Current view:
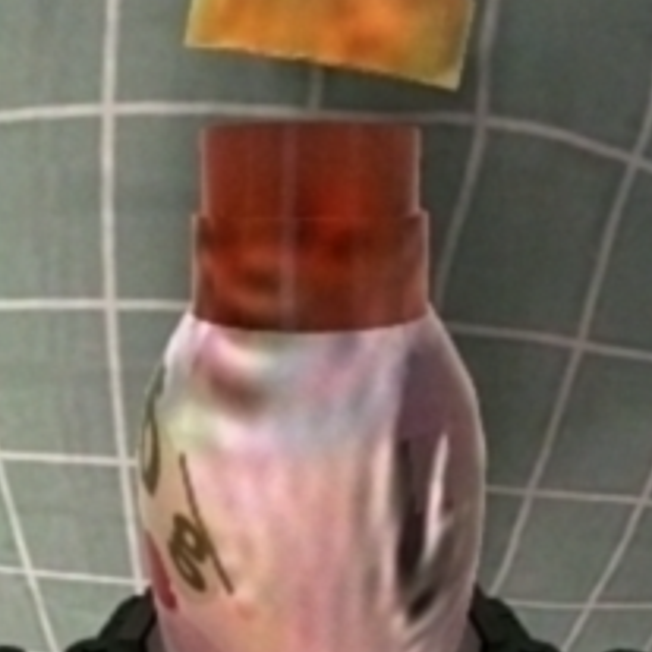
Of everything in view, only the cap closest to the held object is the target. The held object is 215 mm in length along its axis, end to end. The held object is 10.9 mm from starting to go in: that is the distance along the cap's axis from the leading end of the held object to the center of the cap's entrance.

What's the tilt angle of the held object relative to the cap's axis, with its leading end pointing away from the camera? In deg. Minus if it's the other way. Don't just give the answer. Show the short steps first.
If it were straight, the held object would be seen about 94° from end-on
It's seen about 86° from end-on
Its back end leans 94 - 86 = 8° towards the camera, so its leading end points away from the camera
Answer: 8
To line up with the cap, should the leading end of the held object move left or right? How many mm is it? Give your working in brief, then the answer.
Leading end at x=310, y=124, cap at x=321, y=60
Gap along the axis ≈ 10.9 mm
Pushed straight in, it lands at x=321, y=60
Its miss has a component of 0.0 px right
Scale that way ≈ 6.49 px/mm
Offset = 0.0 / 6.49 = 0.0 mm
Answer: 0.0 mm
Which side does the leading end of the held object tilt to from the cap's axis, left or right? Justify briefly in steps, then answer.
Leading end at x=310, y=124
50 mm back along its center line: x=313, y=409
If it were straight, that would be at x=267, y=390
The difference has a component of 47.3 px right
At about 5.4 px/mm, that's 47.3 / 5.4 = 8.8 mm
Its back end leans asin(8.8 / 50) = 10° that way, so its leading end points left
Answer: left
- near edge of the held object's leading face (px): x=308, y=116
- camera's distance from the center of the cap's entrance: 10.5 cm
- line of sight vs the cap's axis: 88°
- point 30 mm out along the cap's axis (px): x=291, y=234
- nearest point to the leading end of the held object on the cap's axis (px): x=310, y=124
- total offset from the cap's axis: 0.4 mm
